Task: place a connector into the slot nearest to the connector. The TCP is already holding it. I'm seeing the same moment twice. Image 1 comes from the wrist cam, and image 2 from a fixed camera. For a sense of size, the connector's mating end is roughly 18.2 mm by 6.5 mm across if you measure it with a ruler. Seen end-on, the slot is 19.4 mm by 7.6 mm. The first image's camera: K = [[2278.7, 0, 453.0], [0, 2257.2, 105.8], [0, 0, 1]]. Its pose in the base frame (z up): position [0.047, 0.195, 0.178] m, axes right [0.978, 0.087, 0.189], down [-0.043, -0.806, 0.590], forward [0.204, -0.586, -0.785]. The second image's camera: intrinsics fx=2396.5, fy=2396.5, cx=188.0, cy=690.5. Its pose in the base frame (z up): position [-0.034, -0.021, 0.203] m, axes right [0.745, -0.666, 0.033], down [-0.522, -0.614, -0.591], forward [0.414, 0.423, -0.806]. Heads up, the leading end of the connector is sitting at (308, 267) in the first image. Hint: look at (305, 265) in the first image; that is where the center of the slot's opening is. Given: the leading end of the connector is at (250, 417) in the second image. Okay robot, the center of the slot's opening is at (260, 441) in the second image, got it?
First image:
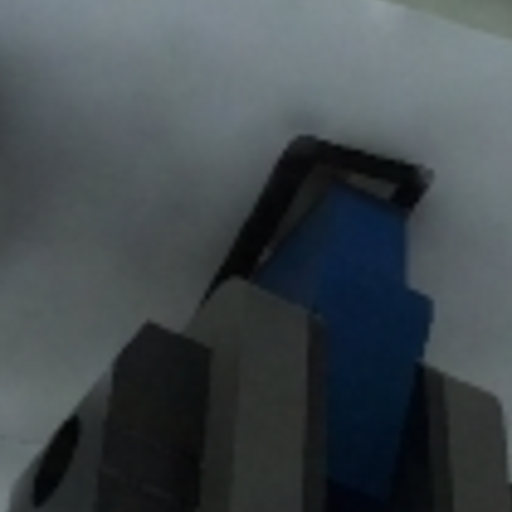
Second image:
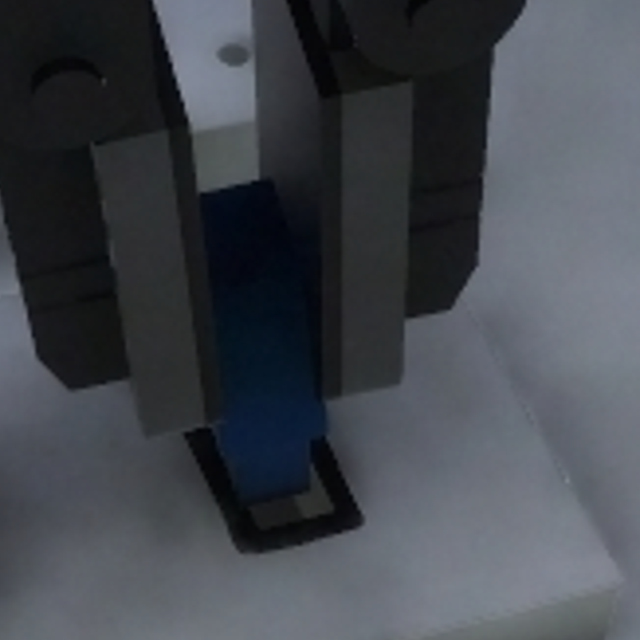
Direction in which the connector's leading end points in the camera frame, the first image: [-0.02, -0.62, 0.78]
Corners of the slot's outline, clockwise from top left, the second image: (185, 375), (263, 357), (339, 510), (258, 530)
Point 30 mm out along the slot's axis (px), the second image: (282, 186)
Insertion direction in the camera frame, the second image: [-0.03, 0.59, 0.81]
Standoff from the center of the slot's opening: 2.0 mm
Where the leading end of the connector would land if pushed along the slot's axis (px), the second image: (248, 432)
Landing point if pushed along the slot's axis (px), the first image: (305, 250)
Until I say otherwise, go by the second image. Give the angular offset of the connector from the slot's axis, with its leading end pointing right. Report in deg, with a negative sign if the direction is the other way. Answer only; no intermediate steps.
5
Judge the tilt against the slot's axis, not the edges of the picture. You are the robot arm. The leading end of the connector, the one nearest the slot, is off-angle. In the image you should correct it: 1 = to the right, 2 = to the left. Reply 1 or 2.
2
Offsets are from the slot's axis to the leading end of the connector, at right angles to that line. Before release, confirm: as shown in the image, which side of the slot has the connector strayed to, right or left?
Left
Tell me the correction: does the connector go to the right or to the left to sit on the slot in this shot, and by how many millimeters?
To the right, 1.1 millimeters
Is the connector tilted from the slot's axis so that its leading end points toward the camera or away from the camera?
Away
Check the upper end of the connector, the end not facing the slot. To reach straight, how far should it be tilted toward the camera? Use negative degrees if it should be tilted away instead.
-9°
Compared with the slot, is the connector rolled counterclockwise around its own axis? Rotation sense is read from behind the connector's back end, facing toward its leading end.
No
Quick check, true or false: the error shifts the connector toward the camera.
False
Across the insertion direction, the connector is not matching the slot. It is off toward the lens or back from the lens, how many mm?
Back from the lens, 1.0 mm.
